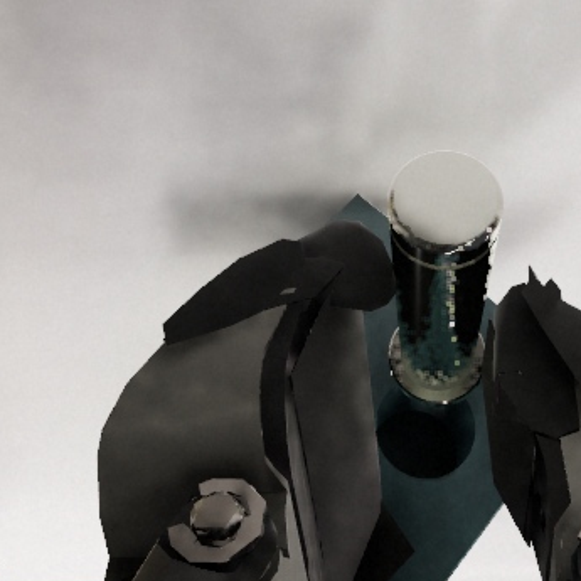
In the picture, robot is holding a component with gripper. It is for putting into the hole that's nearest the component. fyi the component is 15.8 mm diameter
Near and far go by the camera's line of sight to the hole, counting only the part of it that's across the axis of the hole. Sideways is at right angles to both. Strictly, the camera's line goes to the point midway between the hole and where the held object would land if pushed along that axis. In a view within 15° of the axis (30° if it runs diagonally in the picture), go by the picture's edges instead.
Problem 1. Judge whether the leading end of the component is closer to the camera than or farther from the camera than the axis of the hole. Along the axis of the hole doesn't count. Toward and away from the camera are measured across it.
farther
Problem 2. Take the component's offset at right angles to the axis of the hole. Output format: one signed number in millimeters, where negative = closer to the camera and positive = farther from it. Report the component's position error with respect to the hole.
6.5
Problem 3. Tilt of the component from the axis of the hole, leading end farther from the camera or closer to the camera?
farther
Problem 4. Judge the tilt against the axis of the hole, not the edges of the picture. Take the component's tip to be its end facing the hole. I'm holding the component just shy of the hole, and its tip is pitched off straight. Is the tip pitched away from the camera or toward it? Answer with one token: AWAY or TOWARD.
AWAY
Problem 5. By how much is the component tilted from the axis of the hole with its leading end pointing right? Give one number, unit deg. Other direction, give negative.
5
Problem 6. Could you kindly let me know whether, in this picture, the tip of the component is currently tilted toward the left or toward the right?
The tip is tilted toward the right.
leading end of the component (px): [437, 359]
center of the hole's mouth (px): [425, 426]
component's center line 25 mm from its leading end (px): [439, 308]
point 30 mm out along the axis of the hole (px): [445, 379]
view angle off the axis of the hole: 14°
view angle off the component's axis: 16°
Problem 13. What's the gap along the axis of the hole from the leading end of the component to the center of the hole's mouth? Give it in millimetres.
Hard to tell when looking along the axis: roughly 7 to 23 mm. A look from the side would help.
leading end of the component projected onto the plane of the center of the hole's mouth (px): [426, 387]
